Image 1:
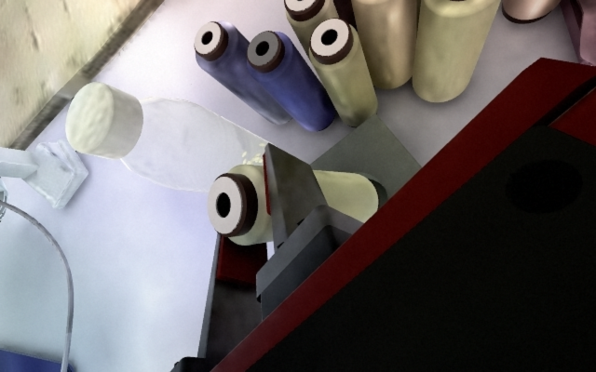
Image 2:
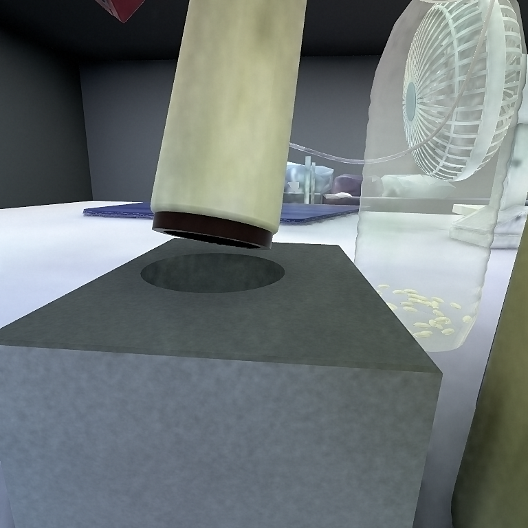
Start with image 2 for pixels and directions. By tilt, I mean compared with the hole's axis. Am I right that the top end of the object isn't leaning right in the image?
No
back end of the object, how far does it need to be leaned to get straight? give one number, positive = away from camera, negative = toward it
-14.8°
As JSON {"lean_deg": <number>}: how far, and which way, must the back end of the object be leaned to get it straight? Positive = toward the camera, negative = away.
{"lean_deg": 14.8}
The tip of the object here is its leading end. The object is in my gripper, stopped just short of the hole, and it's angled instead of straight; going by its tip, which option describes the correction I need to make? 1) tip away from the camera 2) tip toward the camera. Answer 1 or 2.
1
